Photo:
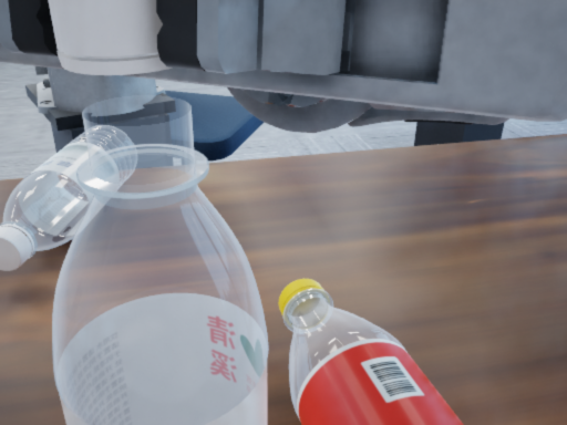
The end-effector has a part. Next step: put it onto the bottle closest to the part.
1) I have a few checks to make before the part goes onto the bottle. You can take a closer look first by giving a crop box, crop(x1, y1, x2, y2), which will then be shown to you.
crop(0, 0, 260, 260)
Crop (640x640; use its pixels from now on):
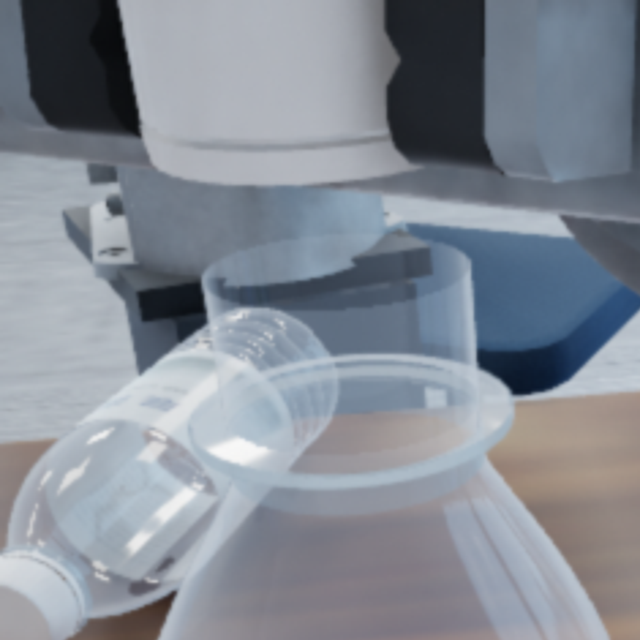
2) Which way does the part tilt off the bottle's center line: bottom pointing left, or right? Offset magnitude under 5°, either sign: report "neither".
neither
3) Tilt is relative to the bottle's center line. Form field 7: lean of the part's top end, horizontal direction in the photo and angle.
Left, 2°
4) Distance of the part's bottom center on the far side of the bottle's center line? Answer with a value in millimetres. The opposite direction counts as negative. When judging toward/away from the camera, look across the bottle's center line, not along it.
0.2
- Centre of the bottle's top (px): (355, 403)
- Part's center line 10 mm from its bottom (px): (303, 34)
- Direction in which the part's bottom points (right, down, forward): [0.02, 0.88, 0.48]
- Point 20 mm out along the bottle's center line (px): (333, 214)
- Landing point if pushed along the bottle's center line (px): (350, 402)
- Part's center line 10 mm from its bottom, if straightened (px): (307, 34)
